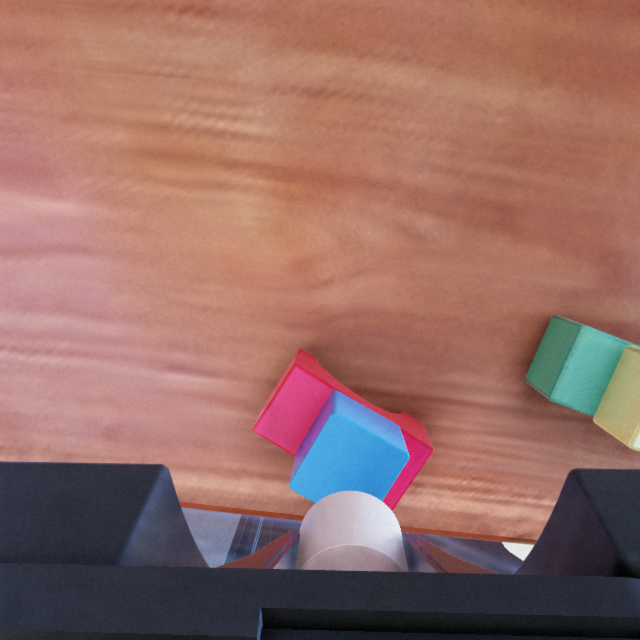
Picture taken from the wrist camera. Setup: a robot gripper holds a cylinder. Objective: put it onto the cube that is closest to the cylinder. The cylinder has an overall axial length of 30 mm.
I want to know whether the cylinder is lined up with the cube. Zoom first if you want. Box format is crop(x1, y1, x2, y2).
crop(160, 300, 500, 640)
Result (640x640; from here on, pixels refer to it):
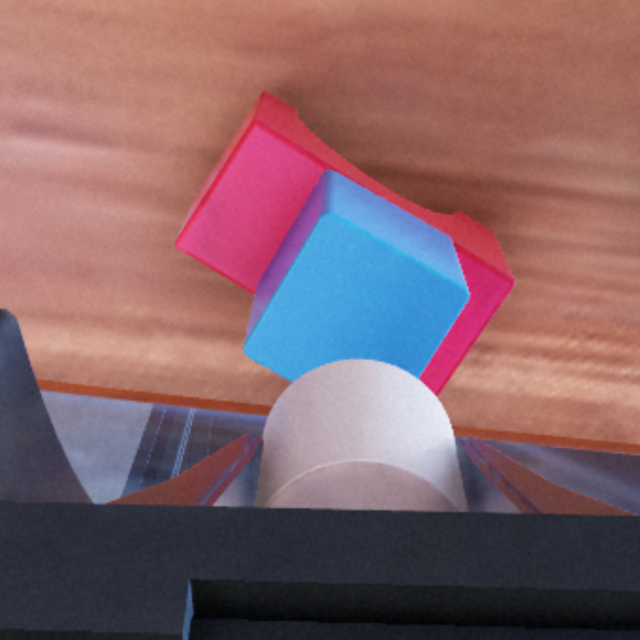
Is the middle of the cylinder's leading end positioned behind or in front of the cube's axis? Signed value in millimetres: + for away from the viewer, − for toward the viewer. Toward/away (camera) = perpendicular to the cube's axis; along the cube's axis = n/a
9.1
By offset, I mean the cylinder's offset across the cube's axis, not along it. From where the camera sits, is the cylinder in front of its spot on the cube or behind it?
behind
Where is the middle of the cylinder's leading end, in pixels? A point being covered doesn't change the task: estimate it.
(358, 449)
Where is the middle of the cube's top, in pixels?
(355, 323)
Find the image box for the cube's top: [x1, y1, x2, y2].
[238, 208, 473, 435]
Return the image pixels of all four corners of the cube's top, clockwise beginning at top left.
(325, 208), (473, 292), (384, 435), (238, 353)
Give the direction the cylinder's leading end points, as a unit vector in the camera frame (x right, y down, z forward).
[0.04, -0.13, 0.99]
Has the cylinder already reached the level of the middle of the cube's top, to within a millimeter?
No
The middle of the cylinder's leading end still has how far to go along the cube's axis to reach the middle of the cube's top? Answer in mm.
25.5 mm
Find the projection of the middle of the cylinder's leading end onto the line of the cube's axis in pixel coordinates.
(357, 391)
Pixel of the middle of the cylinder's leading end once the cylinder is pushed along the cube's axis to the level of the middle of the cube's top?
(355, 374)
